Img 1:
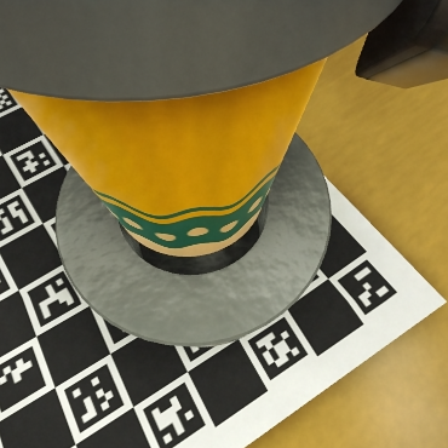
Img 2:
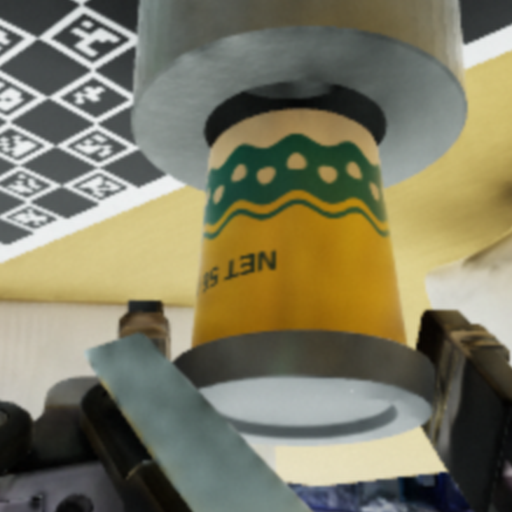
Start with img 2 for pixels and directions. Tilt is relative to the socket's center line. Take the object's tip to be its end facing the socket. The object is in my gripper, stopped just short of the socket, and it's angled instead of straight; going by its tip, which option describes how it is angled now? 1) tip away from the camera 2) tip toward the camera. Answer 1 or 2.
1
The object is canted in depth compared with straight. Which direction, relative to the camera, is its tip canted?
Away from the camera
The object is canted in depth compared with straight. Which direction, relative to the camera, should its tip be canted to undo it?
Toward the camera
